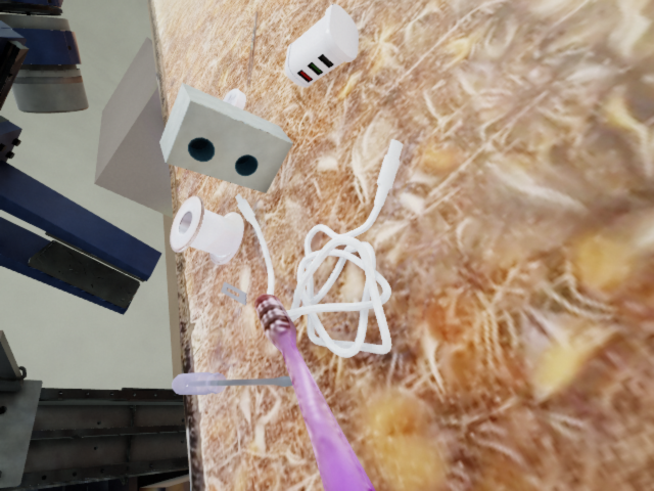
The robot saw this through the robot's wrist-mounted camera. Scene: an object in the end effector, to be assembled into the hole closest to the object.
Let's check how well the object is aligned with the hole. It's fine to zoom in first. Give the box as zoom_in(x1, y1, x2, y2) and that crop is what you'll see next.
zoom_in(70, 0, 450, 380)
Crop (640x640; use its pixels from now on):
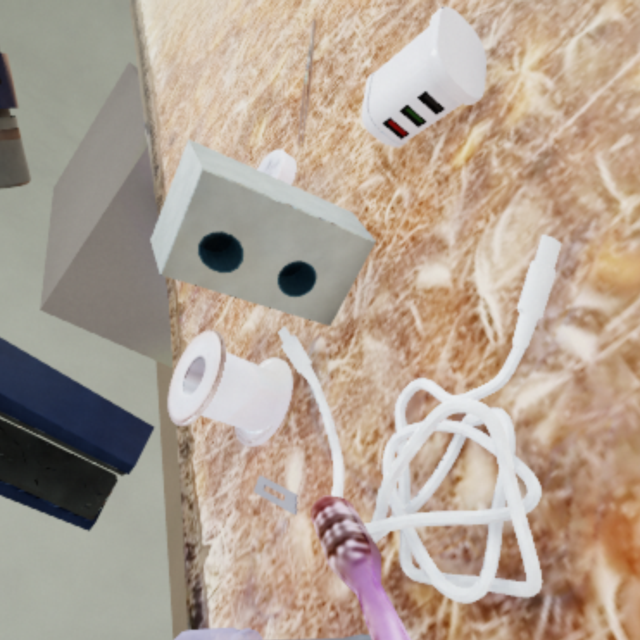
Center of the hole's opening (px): (221, 253)
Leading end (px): (329, 504)
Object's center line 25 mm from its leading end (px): (353, 557)
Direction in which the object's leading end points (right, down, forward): [-0.38, -0.43, 0.82]
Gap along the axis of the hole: 155 mm
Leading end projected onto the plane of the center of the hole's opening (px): (223, 260)

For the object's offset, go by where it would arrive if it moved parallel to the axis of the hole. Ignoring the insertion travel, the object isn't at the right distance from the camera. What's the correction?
Bring it closer to the camera.

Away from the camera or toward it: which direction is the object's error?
Away from the camera.

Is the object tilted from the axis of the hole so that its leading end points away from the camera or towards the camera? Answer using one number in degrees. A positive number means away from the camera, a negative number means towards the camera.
14
